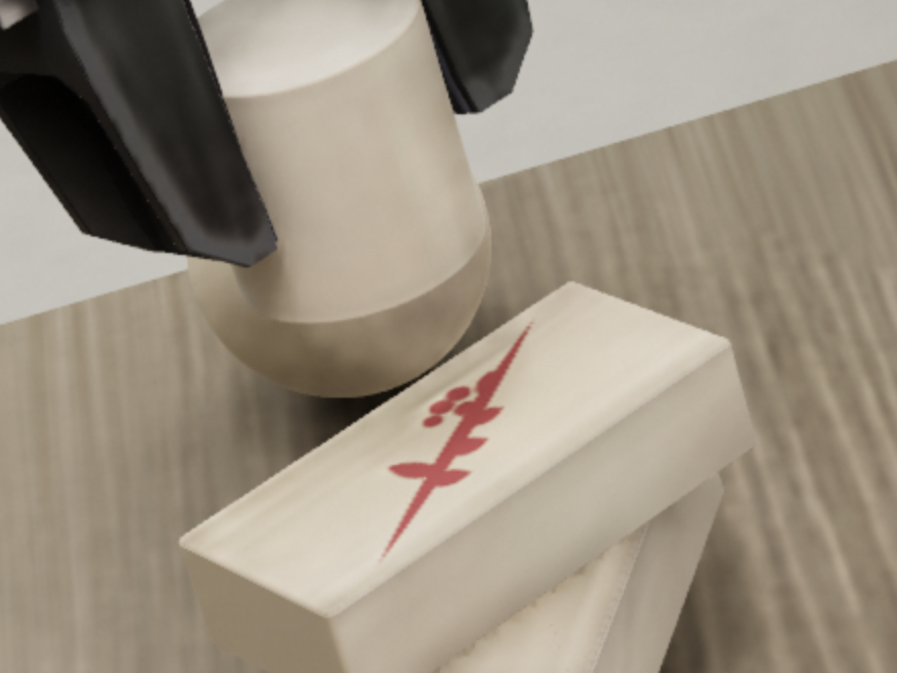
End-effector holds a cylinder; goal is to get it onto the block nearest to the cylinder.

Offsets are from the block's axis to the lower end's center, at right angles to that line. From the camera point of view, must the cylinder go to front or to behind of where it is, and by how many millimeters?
To front, 10.3 mm
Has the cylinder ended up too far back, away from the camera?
Yes
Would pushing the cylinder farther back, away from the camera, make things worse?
Yes
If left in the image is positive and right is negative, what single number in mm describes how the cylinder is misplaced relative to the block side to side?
+4.0 mm
